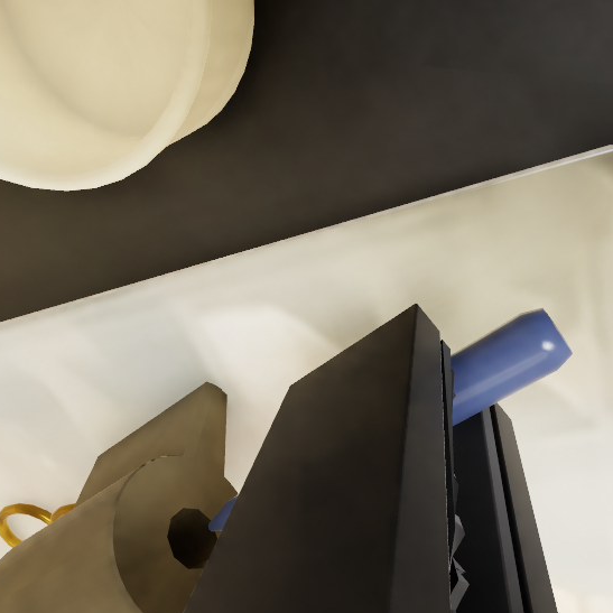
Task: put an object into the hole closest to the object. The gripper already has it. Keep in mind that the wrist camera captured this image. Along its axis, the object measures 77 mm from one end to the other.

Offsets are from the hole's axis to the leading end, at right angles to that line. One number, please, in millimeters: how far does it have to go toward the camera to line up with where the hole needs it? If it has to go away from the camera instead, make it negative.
+3.7 mm

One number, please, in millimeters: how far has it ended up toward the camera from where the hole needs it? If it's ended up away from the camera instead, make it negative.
-3.7 mm

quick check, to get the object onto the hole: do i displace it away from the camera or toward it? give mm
toward the camera, 3.7 mm

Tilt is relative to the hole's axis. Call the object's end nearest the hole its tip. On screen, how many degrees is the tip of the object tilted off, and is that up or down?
2°, down
